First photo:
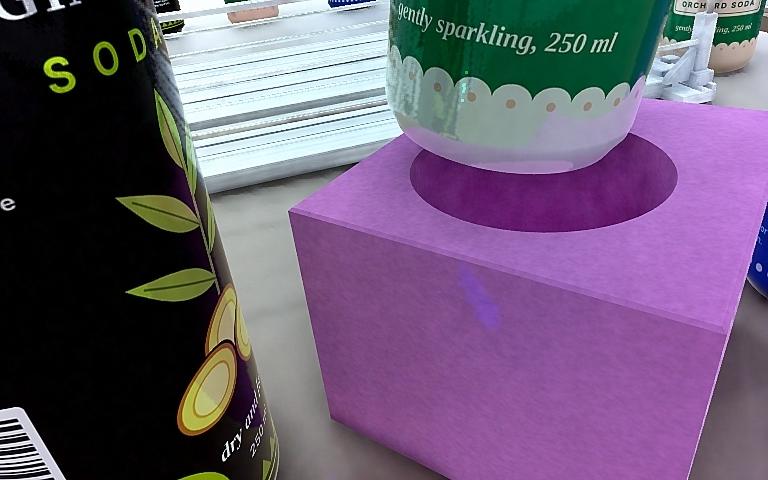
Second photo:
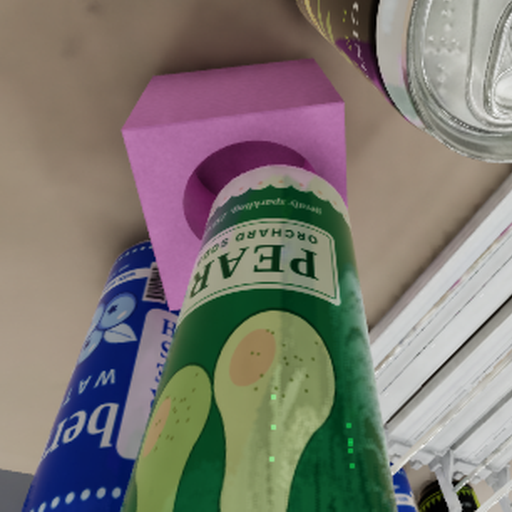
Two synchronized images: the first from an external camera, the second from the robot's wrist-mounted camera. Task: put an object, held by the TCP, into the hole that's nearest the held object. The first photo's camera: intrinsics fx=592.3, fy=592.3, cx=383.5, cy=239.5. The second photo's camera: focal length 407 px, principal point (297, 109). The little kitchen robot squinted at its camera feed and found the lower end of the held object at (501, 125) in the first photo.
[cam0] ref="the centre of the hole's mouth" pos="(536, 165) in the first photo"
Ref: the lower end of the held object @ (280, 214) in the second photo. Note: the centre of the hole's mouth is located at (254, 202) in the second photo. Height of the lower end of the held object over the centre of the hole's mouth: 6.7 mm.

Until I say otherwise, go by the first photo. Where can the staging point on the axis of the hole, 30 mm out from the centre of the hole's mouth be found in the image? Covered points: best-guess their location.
(543, 21)
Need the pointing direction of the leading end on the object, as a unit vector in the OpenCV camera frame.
[-0.06, 0.82, 0.57]
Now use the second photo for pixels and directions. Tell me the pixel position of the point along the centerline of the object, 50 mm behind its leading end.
(272, 333)
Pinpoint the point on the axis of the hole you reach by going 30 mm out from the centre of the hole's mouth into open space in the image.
(258, 255)
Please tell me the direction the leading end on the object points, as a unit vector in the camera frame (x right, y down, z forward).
[0.00, -0.43, 0.90]
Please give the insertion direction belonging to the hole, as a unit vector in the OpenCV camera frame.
[-0.15, -0.37, 0.92]
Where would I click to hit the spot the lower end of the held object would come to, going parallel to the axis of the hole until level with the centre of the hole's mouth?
(278, 204)
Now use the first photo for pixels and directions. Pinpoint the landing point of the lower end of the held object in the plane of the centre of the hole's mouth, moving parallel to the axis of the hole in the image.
(501, 153)
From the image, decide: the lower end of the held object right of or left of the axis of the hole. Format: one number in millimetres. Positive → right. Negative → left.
-7.8
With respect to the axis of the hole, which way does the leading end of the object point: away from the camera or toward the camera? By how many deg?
Away, 1°
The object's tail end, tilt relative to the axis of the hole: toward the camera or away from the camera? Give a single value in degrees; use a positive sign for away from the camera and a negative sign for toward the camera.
-1
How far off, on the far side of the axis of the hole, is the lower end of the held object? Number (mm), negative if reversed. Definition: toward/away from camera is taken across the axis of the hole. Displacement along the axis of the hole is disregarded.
6.0
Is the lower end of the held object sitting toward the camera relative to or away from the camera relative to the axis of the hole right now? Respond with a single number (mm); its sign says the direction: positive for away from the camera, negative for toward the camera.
6.0
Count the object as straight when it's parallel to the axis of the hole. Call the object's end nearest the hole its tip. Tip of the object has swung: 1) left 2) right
1
